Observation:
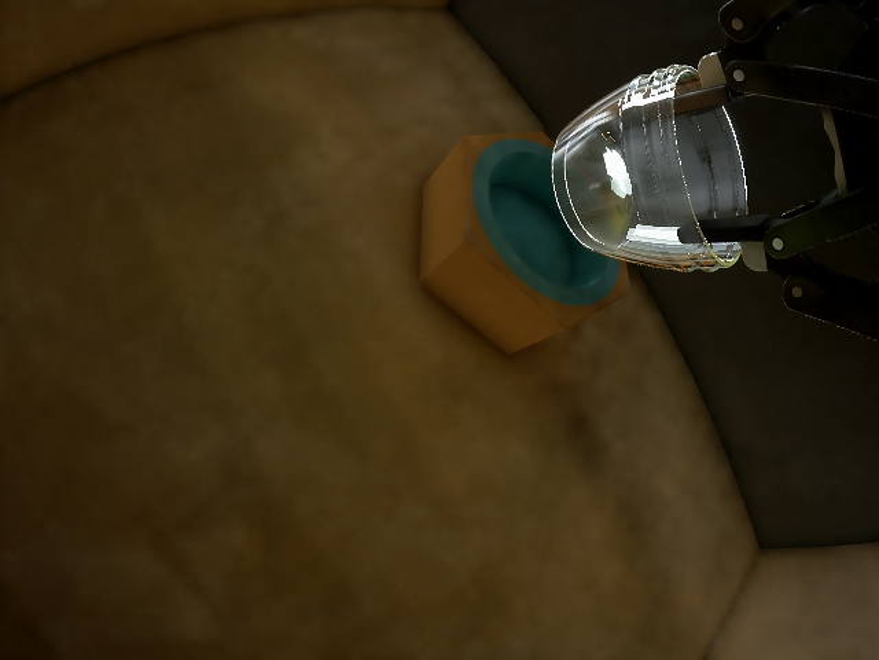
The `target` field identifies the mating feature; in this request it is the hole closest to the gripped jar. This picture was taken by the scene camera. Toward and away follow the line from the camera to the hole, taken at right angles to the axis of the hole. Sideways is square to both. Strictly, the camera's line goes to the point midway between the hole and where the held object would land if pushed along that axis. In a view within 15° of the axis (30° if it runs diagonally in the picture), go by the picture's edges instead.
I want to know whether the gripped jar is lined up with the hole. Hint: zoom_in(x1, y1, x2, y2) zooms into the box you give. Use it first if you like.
zoom_in(360, 40, 780, 460)
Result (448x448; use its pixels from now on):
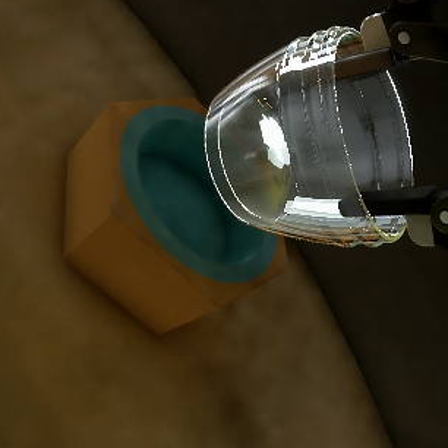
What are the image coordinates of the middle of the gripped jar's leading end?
[248, 156]
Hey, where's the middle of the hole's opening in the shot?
[207, 187]
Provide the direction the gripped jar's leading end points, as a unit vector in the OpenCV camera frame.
[-0.56, -0.06, 0.83]
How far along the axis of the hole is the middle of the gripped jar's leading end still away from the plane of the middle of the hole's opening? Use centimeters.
2.9 cm
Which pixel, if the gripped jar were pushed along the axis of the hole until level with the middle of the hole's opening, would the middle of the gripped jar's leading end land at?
[209, 185]
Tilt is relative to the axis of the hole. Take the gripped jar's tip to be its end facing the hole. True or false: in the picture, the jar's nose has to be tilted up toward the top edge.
False
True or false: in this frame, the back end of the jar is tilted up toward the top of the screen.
False
